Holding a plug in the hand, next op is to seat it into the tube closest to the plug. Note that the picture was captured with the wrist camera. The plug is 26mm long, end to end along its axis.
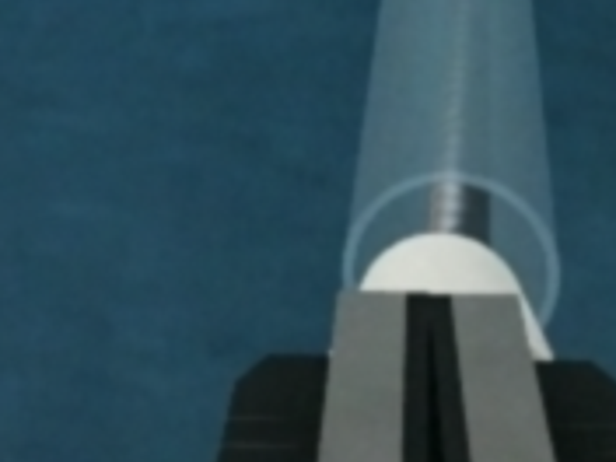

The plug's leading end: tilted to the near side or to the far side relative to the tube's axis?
Far side
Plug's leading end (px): (440,313)
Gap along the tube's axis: 14 mm

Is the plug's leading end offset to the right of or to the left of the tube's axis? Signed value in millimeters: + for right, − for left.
-1

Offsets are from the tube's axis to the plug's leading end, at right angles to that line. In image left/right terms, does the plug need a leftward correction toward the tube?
No
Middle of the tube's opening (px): (450,276)
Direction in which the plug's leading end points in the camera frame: [0.08, -0.07, 0.99]
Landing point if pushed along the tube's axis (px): (441,245)

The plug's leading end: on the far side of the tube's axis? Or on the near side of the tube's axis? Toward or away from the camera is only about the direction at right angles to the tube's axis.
Near side

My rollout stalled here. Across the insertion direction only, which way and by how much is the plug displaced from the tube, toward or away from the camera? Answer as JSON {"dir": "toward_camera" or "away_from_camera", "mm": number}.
{"dir": "toward_camera", "mm": 3}
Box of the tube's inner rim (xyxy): [356, 185, 545, 366]
